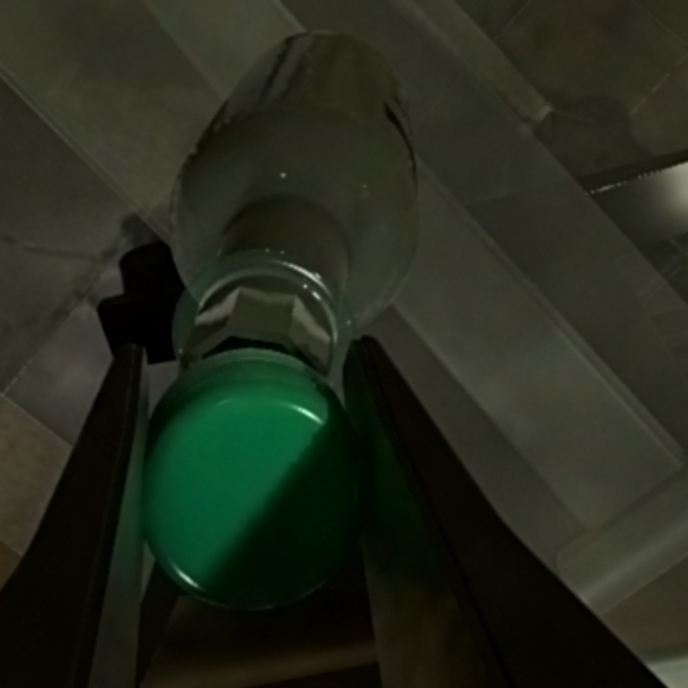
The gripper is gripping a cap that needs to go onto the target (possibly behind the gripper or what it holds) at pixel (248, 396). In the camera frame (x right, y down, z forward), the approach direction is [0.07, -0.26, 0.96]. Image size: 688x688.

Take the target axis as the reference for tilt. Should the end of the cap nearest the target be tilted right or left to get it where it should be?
right

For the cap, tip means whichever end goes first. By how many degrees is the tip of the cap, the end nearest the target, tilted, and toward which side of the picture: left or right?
6.8° to the left

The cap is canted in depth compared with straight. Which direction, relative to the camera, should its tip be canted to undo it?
Toward the camera

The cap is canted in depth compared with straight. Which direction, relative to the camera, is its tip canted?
Away from the camera

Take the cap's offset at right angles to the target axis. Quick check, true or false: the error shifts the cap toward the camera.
False

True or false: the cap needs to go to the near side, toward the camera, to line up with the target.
True
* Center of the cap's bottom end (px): [248, 452]
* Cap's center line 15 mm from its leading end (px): [255, 496]
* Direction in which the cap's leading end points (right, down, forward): [-0.11, -0.03, 0.99]
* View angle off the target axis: 29.4°
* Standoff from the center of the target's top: 7.5 mm
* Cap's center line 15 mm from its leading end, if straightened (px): [230, 527]
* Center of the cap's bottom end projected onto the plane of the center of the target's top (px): [255, 420]
